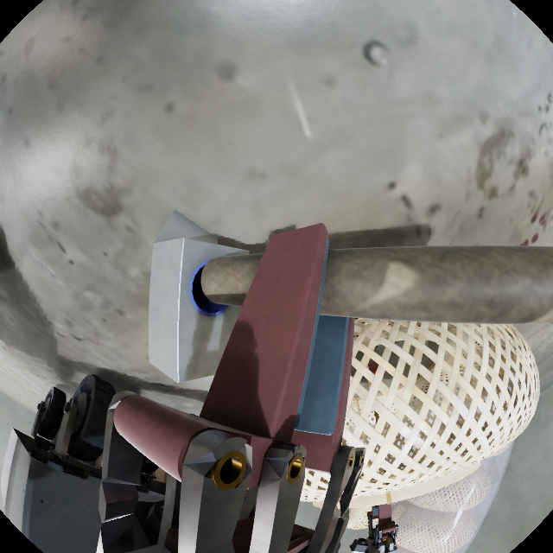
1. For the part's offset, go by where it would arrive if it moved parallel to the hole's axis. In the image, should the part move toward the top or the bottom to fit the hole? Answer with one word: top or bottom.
bottom

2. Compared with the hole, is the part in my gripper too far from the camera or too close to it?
It's too far from the camera.
